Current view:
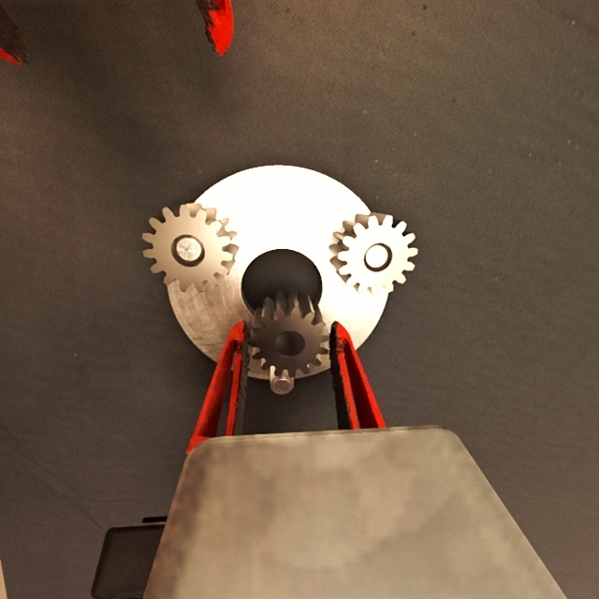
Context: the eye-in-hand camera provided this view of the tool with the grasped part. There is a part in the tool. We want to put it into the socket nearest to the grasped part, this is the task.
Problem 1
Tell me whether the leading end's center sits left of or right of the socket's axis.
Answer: Right
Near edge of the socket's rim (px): [277, 248]
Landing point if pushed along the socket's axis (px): [287, 315]
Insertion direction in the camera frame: [-0.09, -0.36, 0.93]
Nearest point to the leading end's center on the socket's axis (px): [283, 295]
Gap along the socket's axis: 11.0 mm
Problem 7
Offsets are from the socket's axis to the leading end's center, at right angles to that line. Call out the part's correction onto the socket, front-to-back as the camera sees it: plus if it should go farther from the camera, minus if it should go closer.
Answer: -18.2 mm
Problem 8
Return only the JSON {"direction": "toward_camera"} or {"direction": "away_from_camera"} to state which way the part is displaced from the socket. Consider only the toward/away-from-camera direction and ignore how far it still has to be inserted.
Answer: {"direction": "away_from_camera"}
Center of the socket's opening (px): [282, 289]
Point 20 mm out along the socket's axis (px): [283, 300]
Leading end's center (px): [288, 322]
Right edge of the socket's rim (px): [322, 284]
